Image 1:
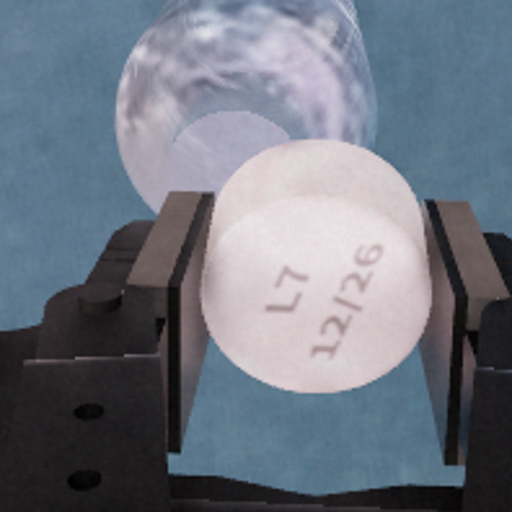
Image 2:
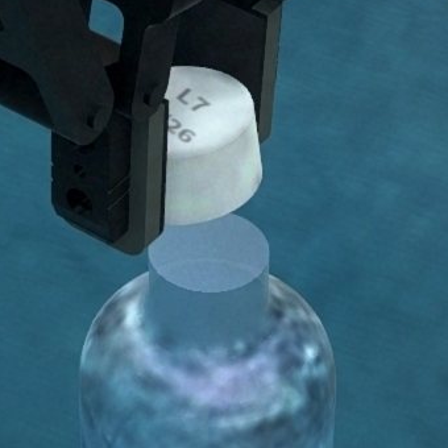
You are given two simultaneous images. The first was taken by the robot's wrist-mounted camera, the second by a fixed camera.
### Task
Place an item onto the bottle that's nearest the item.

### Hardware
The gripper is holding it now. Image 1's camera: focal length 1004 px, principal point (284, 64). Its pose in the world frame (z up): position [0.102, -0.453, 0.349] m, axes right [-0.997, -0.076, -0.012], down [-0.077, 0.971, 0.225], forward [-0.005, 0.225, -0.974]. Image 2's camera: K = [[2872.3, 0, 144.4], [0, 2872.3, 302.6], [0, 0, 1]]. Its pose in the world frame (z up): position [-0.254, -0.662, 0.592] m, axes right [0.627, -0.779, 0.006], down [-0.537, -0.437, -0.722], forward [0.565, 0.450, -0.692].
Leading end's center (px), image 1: (316, 234)
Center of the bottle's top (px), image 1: (234, 179)
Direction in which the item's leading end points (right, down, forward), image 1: [0.03, -0.36, 0.93]
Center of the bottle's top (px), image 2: (208, 250)
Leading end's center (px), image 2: (183, 178)
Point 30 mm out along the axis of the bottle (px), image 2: (211, 144)
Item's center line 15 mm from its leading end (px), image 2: (176, 118)
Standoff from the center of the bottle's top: 32.3 mm
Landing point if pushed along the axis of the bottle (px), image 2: (181, 293)
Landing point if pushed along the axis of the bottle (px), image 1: (313, 165)
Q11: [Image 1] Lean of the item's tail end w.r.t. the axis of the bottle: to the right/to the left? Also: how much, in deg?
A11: Left, 1 degree
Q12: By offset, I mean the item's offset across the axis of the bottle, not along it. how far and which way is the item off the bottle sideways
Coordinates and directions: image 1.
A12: 14.2 mm right
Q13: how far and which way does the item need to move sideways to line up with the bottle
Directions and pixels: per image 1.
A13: 14.2 mm left
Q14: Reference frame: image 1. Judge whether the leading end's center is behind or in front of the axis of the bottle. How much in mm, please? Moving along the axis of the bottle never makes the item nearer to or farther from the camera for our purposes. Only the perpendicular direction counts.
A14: In front, 3.7 mm
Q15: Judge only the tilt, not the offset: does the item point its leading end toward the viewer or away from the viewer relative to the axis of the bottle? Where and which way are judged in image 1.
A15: Toward
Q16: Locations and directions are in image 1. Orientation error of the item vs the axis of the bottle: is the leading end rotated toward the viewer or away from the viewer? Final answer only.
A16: Toward
